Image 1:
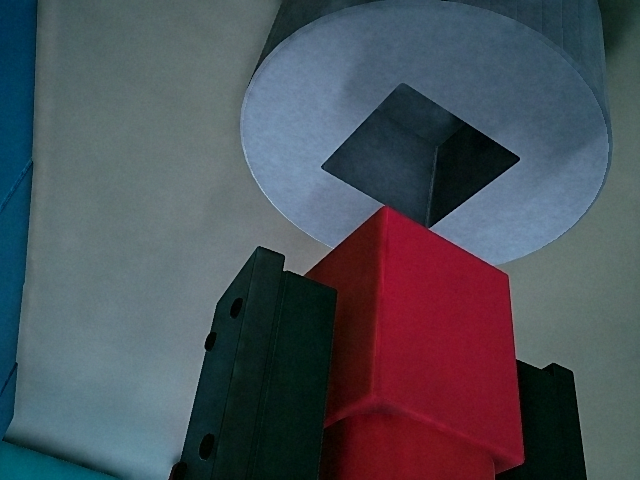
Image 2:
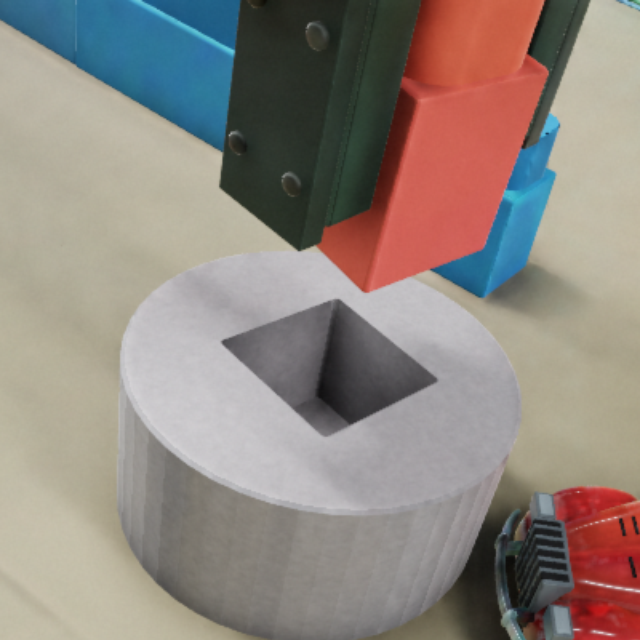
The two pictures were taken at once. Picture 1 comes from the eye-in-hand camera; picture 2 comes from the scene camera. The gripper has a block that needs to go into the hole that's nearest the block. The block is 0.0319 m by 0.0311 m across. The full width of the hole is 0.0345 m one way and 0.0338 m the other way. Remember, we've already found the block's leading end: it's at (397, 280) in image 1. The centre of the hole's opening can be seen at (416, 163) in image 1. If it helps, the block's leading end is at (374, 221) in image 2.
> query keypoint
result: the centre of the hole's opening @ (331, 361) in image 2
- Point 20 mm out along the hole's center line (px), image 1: (406, 227)
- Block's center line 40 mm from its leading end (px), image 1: (389, 470)
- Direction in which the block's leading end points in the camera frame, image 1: [0.11, -0.75, 0.66]
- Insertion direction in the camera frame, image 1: [0.19, -0.77, 0.61]
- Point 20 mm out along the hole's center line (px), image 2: (347, 286)
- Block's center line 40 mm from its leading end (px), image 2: (426, 25)
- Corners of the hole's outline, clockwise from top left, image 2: (218, 341), (337, 297), (440, 380), (324, 438)
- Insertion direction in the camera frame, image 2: [-0.24, 0.75, 0.62]
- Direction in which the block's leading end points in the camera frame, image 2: [-0.27, 0.68, 0.68]
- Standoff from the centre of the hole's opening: 36.4 mm
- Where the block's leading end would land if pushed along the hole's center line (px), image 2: (342, 364)
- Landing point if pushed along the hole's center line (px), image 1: (416, 155)
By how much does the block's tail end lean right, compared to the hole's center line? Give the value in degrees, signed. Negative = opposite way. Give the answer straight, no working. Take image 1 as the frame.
+5
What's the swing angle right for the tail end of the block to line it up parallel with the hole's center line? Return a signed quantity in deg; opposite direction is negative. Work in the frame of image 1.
-5
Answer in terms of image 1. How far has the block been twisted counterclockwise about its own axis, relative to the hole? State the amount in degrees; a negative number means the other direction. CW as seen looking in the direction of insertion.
-2
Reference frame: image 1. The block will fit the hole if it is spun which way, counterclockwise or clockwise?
counterclockwise
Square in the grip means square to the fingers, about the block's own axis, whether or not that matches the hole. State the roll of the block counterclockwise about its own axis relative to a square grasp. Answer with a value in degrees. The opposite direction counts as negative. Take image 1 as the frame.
-7
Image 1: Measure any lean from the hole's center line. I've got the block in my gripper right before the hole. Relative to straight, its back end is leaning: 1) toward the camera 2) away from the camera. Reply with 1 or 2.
1
